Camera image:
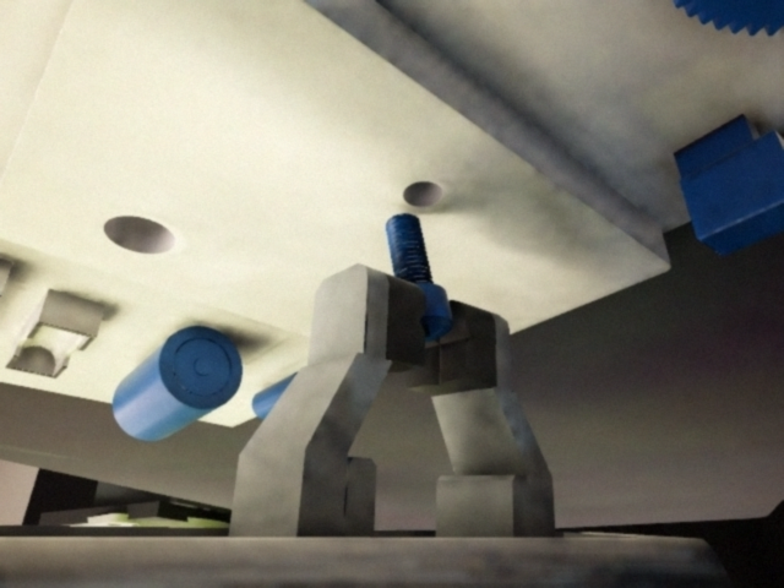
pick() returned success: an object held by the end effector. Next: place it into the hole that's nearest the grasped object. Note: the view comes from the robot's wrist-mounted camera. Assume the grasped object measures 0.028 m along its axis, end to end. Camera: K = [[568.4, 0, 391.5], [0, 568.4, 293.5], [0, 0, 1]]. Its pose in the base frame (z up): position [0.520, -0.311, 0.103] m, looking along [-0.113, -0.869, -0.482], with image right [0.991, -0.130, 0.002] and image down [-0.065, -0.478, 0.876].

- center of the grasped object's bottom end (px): [402, 223]
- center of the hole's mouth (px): [423, 195]
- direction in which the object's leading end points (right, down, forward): [-0.15, -0.85, 0.50]
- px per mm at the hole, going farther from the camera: 2.8
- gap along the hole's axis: 5.2 mm
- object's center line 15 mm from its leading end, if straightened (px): [403, 279]
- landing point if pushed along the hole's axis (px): [402, 204]

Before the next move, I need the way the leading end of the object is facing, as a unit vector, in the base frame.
[-0.15, 0.00, -0.99]

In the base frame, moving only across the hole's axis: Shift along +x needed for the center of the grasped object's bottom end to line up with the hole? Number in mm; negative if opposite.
5.2

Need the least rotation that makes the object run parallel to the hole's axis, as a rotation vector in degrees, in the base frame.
[0, -9, 0]

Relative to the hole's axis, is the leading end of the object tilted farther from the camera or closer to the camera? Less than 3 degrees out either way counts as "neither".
neither

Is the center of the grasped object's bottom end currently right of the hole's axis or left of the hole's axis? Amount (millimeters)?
5.0 mm left

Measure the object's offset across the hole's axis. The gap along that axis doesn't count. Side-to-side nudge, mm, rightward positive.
5.0 mm

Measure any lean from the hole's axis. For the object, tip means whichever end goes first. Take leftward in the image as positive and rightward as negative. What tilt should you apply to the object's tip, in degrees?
-8°

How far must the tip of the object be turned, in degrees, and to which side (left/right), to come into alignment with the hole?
8 degrees, right

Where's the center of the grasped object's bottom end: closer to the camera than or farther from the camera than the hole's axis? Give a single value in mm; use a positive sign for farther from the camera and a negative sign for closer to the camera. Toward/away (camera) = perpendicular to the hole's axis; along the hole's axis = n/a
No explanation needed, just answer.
3.4

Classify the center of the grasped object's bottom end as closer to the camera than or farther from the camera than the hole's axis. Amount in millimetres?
3.4 mm farther
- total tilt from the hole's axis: 9 degrees
